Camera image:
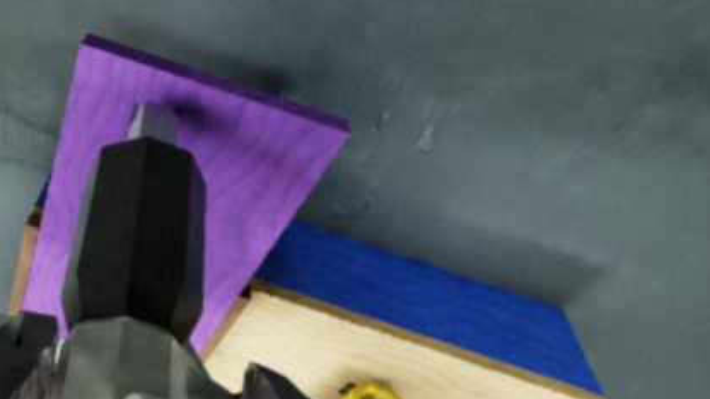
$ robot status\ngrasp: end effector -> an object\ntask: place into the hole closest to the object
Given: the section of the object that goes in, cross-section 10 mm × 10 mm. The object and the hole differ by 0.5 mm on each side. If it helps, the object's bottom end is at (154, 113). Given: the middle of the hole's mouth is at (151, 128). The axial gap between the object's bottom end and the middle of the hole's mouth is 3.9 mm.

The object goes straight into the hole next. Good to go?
No. Tilt the object's rear end 6° left and 6° toward the camera, pivoting on its leading end. Twist it 8° counterclockwise, as seen from its rear end. Move the object 7.4 mm away from the camera. Then push it straight in.
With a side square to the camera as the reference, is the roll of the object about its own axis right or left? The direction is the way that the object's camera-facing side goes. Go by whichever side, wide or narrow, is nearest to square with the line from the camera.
Right
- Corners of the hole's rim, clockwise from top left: (137, 104), (177, 118), (164, 150), (126, 137)
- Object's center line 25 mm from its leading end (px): (145, 182)
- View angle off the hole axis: 35°
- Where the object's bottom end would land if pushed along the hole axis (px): (156, 106)
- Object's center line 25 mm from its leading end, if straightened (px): (137, 171)
